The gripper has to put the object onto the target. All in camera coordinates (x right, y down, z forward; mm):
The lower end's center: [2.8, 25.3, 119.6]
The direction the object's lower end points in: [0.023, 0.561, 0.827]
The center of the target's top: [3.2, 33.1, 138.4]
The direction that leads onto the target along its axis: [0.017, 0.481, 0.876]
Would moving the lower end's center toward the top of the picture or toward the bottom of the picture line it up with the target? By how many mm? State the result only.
up, 2.2 mm
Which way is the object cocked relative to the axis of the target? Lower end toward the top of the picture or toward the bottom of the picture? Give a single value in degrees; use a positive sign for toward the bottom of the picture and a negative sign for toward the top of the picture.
5
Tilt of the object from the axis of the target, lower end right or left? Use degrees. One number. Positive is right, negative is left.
0
